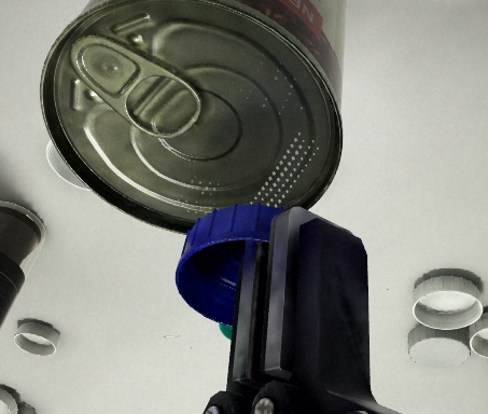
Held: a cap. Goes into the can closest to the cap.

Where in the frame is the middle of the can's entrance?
[190, 138]
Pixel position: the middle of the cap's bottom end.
[258, 252]
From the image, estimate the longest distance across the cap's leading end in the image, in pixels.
148 px
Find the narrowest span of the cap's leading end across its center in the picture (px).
92 px
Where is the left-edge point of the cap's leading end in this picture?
[185, 237]
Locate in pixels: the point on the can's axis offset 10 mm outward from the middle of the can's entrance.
[181, 165]
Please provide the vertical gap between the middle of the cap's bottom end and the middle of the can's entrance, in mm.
12.4 mm
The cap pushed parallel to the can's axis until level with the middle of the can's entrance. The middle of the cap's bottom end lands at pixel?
[264, 218]
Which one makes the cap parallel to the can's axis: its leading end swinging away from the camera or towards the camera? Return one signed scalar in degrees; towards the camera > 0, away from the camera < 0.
0
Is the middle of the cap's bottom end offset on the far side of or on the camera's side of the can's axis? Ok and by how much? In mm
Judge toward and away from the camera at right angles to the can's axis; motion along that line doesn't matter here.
Far side, 21.8 mm
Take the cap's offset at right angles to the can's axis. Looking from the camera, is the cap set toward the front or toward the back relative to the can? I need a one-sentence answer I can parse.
It is set toward the back.
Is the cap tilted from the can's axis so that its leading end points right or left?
Left
